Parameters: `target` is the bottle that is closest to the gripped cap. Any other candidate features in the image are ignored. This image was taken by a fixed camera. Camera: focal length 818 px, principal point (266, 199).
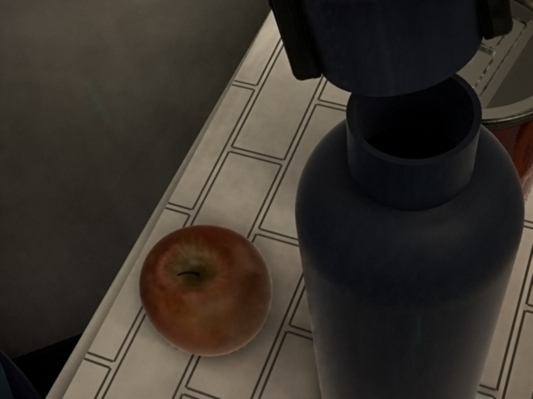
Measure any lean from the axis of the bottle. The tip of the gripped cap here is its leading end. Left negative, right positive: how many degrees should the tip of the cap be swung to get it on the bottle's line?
-11°

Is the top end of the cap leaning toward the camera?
No

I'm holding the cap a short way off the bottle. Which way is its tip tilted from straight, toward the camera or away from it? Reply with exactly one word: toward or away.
toward

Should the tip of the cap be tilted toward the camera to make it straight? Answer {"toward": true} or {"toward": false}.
{"toward": false}

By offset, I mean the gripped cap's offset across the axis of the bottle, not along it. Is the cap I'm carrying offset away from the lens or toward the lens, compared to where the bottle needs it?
It's offset away from the lens.

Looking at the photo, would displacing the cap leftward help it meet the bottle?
No

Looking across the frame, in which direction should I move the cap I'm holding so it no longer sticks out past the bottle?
To the right.
